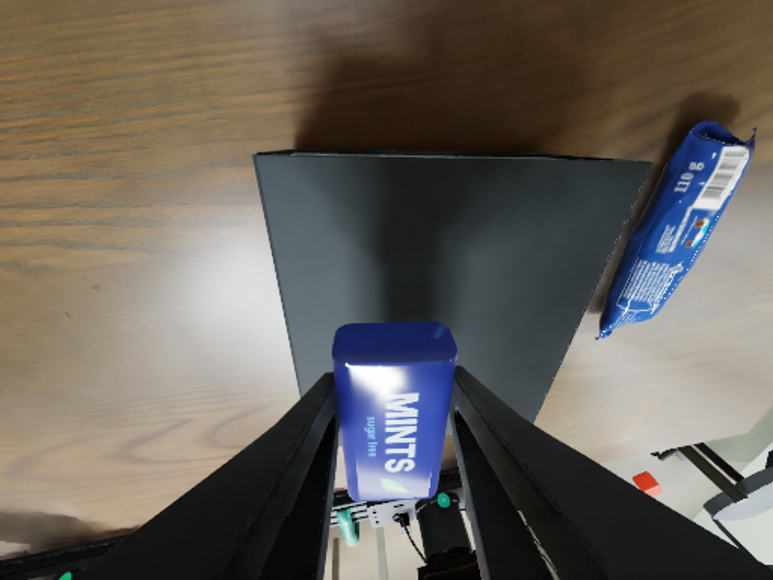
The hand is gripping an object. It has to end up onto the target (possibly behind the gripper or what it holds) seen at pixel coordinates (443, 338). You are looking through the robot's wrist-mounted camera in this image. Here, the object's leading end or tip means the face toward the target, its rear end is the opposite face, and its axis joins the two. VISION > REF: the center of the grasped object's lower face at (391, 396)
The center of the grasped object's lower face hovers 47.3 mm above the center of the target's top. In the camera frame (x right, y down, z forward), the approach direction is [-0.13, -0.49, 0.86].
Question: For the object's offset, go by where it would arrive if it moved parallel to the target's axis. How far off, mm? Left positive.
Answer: 34.4 mm

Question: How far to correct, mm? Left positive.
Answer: -34.4 mm

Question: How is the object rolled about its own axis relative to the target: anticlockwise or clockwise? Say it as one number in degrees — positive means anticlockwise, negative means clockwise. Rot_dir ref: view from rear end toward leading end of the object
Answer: 1

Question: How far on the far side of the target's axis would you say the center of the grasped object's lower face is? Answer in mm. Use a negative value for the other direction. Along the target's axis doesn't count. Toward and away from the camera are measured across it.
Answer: -22.7

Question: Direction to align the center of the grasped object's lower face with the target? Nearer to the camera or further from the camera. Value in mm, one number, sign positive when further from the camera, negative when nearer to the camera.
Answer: 22.7

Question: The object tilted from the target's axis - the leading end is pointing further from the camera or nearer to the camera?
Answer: further

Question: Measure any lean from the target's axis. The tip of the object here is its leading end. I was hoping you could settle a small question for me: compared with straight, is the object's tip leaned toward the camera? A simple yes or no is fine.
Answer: No

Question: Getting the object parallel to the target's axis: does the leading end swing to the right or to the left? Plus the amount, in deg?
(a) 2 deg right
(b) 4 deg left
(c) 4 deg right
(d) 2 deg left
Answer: b

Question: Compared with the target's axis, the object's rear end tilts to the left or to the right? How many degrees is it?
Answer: 4 deg left

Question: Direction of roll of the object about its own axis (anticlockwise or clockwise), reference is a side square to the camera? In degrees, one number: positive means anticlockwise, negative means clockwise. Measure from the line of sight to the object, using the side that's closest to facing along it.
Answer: -3
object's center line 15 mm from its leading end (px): (393, 427)
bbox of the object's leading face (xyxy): [342, 319, 440, 453]
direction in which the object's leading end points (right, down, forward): [-0.04, -0.45, 0.89]
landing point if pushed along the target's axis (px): (379, 328)
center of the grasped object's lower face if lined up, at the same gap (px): (474, 404)
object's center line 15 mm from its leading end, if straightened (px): (396, 428)
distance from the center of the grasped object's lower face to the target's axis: 41.2 mm
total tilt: 5 deg
